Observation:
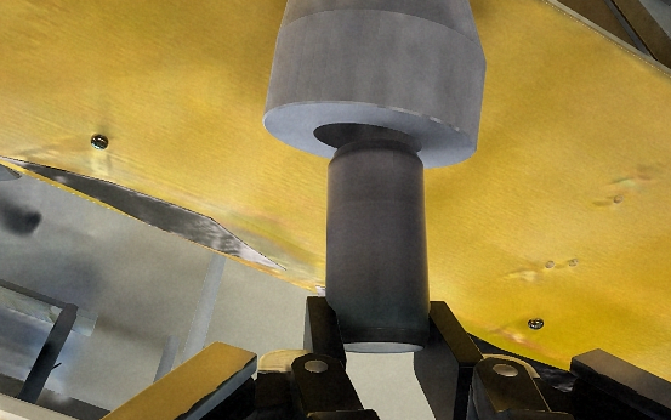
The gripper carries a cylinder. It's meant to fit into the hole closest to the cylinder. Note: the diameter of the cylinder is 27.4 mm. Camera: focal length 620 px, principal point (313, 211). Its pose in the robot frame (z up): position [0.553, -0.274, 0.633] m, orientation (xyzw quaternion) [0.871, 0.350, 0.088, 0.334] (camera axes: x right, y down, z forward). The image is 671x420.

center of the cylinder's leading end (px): (374, 156)
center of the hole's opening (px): (367, 140)
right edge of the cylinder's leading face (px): (418, 156)
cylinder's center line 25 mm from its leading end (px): (376, 240)
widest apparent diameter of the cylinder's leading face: 87 px
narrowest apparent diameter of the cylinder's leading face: 36 px
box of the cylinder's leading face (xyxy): [331, 137, 418, 173]
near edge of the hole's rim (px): (369, 124)
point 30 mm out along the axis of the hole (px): (352, 241)
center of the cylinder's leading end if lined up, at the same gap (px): (364, 157)
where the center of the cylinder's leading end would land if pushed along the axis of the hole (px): (377, 139)
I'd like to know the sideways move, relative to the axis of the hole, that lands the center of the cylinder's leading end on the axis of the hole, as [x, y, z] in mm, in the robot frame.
[-0.9, -3.1, -1.8]
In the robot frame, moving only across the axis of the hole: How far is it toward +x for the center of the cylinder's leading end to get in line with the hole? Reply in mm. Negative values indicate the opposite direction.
-0.9
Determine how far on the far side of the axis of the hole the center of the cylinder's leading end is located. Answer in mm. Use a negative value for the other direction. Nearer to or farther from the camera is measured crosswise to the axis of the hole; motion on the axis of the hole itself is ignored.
-2.4
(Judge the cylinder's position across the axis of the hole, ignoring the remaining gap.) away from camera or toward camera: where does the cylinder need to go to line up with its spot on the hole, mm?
away from camera, 2.4 mm
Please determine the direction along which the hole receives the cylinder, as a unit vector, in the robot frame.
[-0.36, 0.54, -0.76]
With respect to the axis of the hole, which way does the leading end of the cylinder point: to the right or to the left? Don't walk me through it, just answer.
left
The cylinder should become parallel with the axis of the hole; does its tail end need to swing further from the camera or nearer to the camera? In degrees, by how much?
10° further
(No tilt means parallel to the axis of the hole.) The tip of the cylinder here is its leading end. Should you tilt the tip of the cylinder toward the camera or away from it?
toward
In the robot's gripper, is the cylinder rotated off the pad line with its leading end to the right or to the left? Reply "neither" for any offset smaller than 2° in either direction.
neither
